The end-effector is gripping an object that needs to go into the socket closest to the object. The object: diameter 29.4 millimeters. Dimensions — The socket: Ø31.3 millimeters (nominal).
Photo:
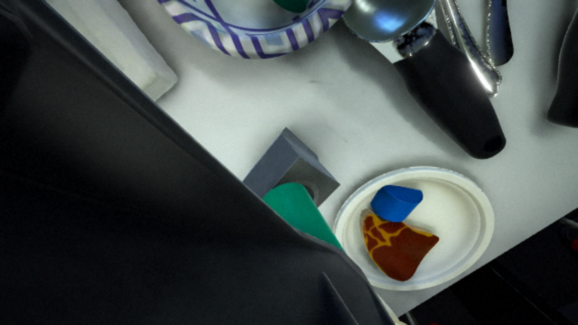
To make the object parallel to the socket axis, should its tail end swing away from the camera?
No
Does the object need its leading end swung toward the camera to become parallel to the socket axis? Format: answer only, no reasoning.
No
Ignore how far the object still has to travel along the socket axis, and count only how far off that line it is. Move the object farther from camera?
Yes
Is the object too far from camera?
No
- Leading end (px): (283, 200)
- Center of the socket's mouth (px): (293, 202)
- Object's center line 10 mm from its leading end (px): (290, 214)
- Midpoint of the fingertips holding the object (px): (316, 283)
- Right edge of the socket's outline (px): (313, 192)
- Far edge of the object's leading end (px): (289, 212)
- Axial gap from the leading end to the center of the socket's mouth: 8 mm
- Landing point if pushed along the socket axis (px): (279, 191)
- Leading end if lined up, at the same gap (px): (298, 211)
